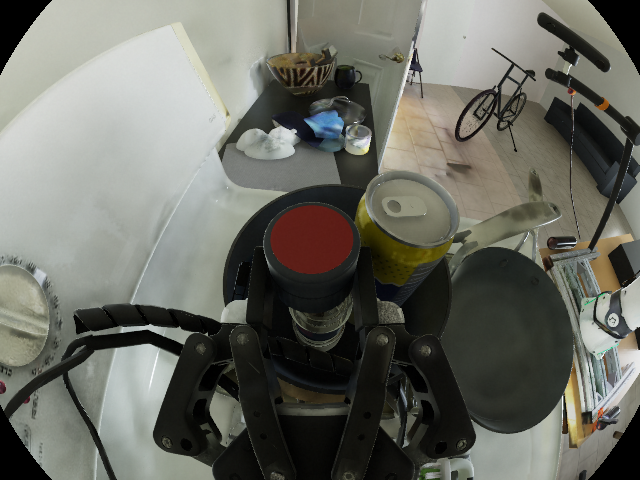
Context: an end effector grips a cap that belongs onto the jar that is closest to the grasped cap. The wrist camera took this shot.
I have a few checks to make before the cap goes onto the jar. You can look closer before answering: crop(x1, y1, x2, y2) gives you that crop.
crop(260, 210, 390, 340)
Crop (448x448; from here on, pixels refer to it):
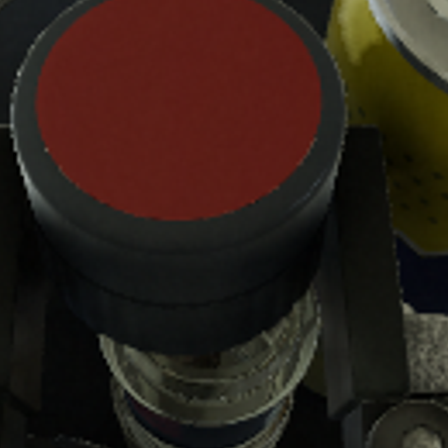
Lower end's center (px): (181, 218)
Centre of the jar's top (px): (210, 289)
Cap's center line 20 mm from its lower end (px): (179, 151)
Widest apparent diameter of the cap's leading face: 288 px
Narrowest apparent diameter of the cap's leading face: 257 px
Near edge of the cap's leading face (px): (177, 358)
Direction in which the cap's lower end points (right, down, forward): [-0.01, 0.56, 0.83]
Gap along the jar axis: 18.3 mm
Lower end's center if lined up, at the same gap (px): (213, 245)
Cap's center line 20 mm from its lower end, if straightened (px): (180, 152)
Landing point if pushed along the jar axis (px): (182, 265)

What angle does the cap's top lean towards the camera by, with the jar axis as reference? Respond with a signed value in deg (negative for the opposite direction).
0

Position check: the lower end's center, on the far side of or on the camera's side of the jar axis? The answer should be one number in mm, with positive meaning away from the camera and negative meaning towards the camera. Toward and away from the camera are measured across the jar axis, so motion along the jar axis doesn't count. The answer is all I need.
4.3

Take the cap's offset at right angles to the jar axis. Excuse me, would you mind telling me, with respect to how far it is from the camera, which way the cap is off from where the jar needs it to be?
Too far from the camera

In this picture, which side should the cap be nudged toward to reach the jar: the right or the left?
It should be nudged toward the right.

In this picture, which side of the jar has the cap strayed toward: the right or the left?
It has strayed toward the left.
